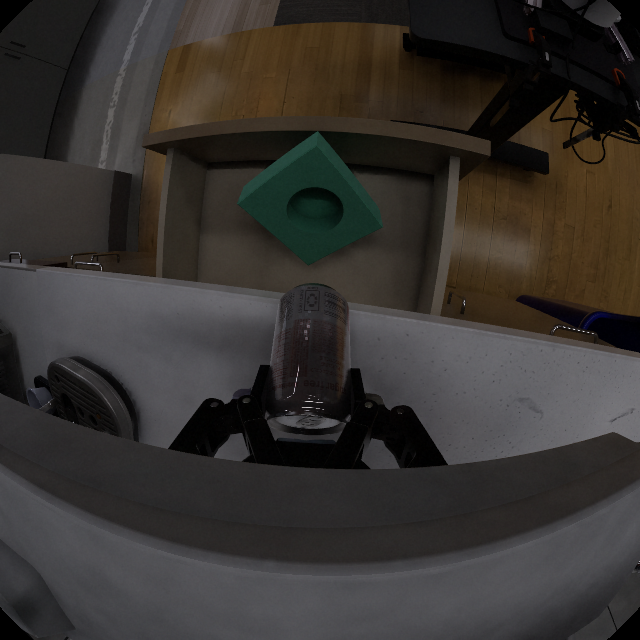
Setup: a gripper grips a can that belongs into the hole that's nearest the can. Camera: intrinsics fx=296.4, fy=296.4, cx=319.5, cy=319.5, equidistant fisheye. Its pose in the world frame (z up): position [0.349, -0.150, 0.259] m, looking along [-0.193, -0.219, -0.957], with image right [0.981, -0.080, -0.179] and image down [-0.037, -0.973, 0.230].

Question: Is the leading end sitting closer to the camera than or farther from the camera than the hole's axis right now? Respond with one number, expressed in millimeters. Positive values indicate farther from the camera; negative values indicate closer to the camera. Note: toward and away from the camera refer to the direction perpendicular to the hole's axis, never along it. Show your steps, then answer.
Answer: Leading end at [314, 301], hole at [314, 211]
Gap along the axis ≈ 106.1 mm
Pushed straight in, it lands at [317, 222]
Its miss has a component of 11.4 px farther from the camera
Scale that way ≈ 0.75 px/mm
Offset = 11.4 / 0.75 = 15.2 mm
Answer: 15.2
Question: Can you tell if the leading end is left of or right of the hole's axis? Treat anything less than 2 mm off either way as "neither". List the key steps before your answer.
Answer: Leading end at [314, 301], hole at [314, 211]
Gap along the axis ≈ 106.1 mm
Pushed straight in, it lands at [317, 222]
Its miss has a component of 2.8 px right
Scale that way ≈ 0.95 px/mm
Offset = 2.8 / 0.95 = 2.9 mm
Answer: Right
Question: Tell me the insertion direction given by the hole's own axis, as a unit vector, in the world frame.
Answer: [-0.06, 0.68, -0.73]
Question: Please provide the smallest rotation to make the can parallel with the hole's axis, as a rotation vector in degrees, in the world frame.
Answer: [1, 0, 0]
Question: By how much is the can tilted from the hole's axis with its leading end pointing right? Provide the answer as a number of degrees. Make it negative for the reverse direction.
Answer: 1
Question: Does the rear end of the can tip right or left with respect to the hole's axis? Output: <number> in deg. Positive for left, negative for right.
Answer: 1
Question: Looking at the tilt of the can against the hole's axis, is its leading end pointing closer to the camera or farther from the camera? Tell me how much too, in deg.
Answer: Farther, 1°
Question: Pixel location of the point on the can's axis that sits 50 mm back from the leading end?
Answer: [311, 354]
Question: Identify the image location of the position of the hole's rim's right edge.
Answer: [343, 212]
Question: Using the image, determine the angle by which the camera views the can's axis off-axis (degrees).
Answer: 52°
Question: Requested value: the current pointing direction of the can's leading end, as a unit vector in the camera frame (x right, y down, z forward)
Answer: [0.03, -0.82, 0.57]
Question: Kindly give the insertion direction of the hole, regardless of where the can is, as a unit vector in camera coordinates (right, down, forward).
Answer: [0.02, -0.83, 0.56]
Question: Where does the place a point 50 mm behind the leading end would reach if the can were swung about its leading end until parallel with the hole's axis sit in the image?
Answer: [312, 354]
